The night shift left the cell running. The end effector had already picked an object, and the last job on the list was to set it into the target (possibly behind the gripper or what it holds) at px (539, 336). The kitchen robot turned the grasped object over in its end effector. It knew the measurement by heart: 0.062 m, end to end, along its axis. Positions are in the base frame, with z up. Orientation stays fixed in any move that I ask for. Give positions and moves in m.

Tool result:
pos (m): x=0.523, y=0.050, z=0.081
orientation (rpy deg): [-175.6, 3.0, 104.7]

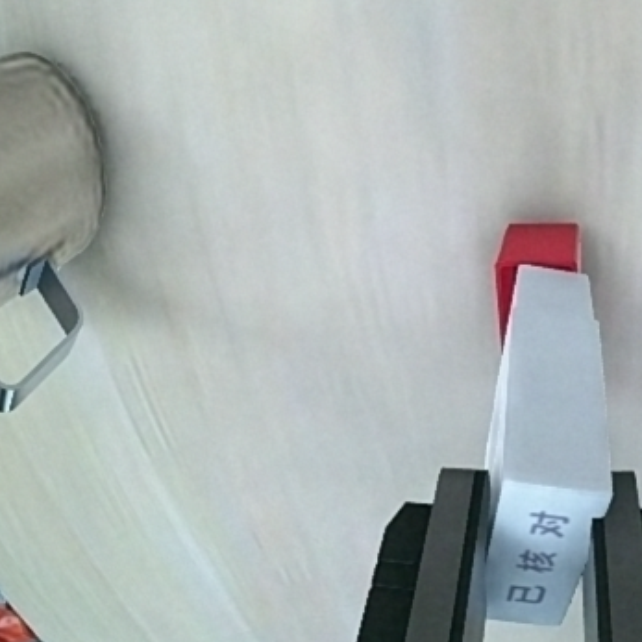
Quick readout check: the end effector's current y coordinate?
0.050

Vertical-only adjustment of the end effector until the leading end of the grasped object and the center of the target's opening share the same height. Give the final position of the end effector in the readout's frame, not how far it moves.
x=0.523, y=0.050, z=0.080
